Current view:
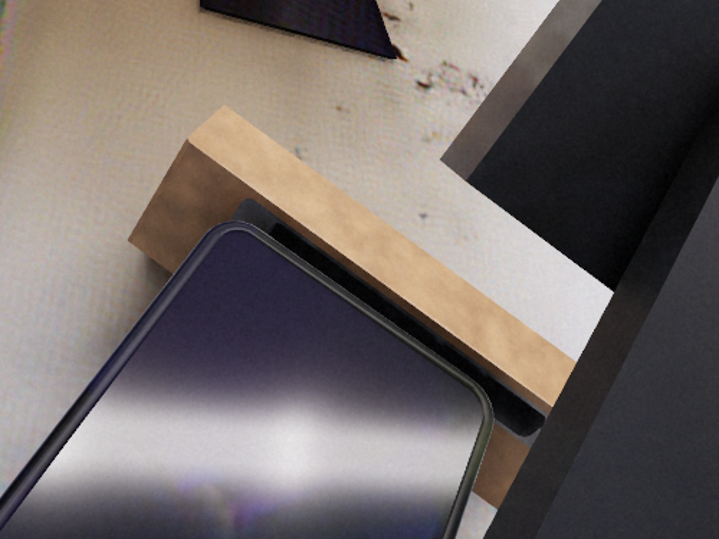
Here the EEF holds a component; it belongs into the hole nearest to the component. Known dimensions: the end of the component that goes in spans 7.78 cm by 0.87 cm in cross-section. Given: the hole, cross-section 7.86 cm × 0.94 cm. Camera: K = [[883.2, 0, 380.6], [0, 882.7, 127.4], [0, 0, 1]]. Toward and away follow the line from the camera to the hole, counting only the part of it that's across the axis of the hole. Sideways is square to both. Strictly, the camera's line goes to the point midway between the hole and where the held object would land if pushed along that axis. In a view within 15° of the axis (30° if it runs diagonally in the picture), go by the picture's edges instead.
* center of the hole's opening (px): (402, 331)
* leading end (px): (360, 309)
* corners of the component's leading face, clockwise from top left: (243, 213), (491, 388), (472, 402), (231, 232)
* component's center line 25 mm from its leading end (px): (314, 396)
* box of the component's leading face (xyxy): [231, 213, 491, 402]
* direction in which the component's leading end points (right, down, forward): [0.37, -0.58, 0.73]
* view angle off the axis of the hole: 41 degrees
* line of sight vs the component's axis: 54 degrees
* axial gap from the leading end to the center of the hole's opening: 2.9 mm
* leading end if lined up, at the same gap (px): (398, 339)
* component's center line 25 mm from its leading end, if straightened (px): (322, 382)
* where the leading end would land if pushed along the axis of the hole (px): (364, 302)

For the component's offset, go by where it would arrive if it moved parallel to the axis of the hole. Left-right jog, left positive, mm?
-10.8 mm

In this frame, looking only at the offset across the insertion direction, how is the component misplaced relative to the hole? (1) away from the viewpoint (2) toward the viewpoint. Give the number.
2

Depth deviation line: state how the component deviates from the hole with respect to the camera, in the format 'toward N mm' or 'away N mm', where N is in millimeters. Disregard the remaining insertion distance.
toward 2.7 mm

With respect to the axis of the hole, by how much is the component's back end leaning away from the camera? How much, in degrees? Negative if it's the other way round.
13

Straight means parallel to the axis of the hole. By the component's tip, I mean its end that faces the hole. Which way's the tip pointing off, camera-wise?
Toward the camera.
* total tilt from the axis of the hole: 13 degrees
